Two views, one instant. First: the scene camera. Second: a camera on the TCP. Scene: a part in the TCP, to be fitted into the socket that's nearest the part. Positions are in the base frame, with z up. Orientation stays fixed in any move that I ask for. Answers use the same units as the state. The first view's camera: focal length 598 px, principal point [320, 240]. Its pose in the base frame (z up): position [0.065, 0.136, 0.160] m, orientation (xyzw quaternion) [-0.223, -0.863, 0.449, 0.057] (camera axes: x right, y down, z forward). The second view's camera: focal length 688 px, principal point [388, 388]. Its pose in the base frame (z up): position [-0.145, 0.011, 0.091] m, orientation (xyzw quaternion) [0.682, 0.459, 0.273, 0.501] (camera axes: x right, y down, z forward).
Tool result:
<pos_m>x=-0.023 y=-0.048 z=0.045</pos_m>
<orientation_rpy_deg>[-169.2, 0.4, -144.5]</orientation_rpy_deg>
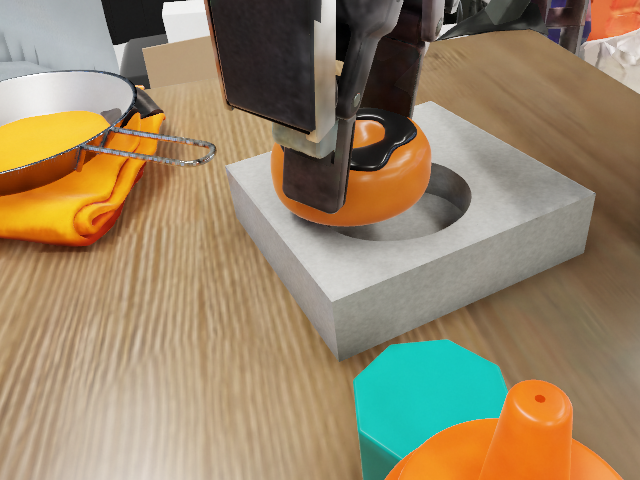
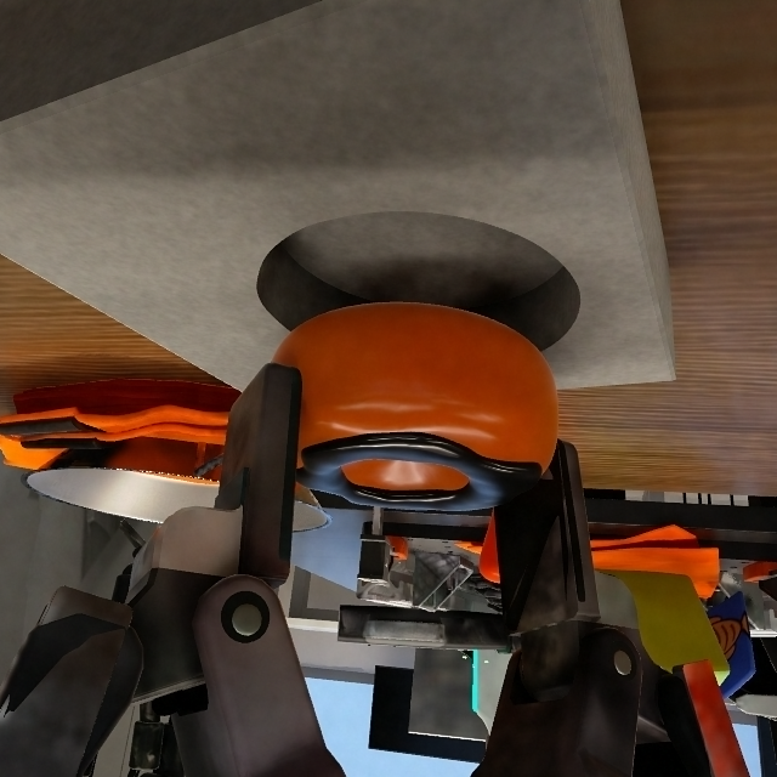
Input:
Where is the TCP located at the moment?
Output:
x=-0.023 y=-0.048 z=0.045
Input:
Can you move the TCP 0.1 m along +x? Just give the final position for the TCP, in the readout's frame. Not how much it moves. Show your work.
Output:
Now at x=-0.023 y=-0.048 z=0.045
Move by x=0.100 y=0.000 z=0.000
x: -0.023 + 0.100 = 0.077
y: -0.048 + 0.000 = -0.048
z: 0.045 + 0.000 = 0.045
Answer: x=0.077 y=-0.048 z=0.045
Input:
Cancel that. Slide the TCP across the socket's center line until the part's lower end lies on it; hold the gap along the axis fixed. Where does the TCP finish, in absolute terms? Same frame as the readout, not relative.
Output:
x=-0.037 y=-0.041 z=0.045
